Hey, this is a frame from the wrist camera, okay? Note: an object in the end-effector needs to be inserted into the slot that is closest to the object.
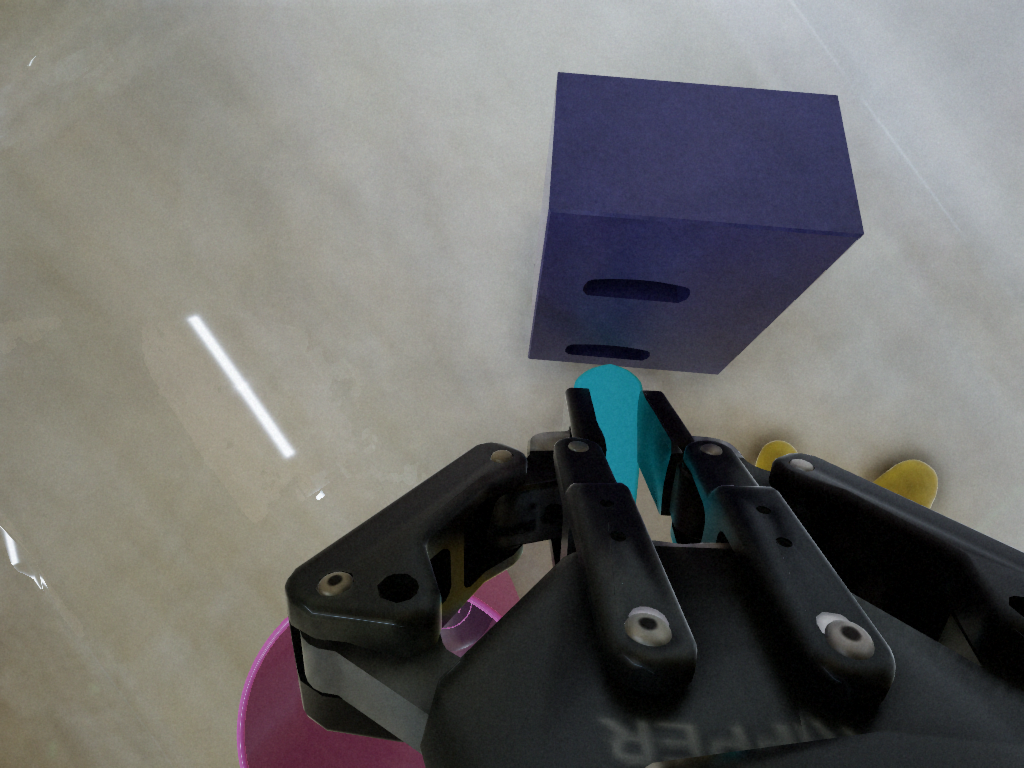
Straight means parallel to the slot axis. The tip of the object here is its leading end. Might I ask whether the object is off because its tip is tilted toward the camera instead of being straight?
Yes
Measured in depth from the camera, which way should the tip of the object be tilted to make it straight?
Away from the camera
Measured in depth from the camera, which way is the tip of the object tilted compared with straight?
Toward the camera
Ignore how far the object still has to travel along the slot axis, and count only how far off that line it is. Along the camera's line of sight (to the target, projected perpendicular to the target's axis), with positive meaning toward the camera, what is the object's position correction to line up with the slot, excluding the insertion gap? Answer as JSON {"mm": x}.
{"mm": 3.8}
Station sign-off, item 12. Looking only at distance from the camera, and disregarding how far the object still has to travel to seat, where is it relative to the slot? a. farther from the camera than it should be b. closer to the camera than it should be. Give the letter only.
a
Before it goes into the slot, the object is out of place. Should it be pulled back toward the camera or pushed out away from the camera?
Pulled back
